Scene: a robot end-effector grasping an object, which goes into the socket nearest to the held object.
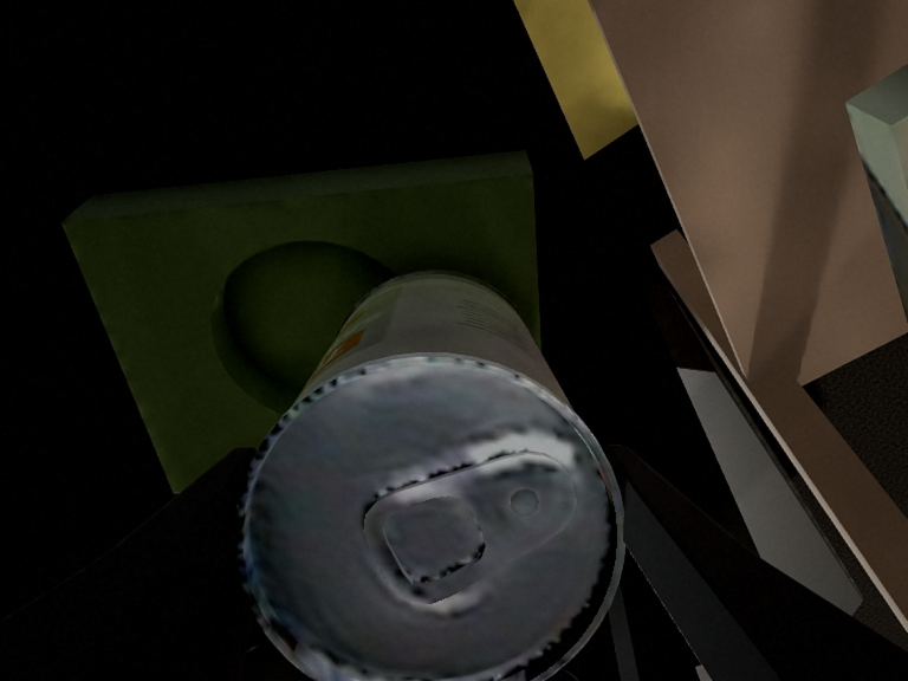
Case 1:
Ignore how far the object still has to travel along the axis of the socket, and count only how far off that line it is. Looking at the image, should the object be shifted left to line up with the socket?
Yes
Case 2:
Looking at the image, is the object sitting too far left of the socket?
No
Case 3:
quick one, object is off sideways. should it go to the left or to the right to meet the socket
to the left
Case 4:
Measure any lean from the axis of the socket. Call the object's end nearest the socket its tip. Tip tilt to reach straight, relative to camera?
18° toward the camera.
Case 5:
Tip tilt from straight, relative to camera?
18° away from the camera.
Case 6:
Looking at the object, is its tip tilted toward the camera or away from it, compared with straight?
away
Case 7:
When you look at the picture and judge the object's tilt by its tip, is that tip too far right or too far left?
The tip is too far right.
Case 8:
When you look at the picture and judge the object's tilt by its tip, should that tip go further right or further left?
The tip should go further left.
